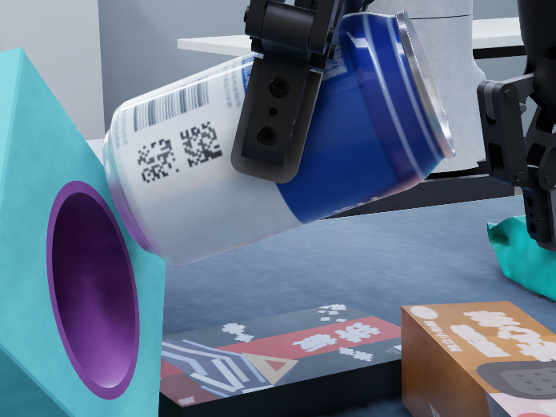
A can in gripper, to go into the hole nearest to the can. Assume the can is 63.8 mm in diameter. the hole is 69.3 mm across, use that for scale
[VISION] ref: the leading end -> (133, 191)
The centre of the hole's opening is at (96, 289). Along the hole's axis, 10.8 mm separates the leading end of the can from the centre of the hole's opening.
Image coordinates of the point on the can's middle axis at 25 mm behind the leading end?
(194, 169)
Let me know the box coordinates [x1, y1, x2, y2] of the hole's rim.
[52, 193, 135, 387]
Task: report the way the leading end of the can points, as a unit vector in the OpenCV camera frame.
[-0.90, 0.31, 0.30]
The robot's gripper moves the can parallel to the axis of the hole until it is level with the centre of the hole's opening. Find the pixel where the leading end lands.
(106, 197)
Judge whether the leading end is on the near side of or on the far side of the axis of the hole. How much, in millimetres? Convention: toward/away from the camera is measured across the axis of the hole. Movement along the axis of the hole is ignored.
26 mm to the far side
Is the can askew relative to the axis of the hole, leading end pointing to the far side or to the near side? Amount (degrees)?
1 deg to the near side
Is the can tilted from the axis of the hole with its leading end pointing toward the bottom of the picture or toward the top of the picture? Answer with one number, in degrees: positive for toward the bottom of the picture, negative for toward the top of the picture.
8
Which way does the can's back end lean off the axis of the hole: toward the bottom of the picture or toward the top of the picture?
up
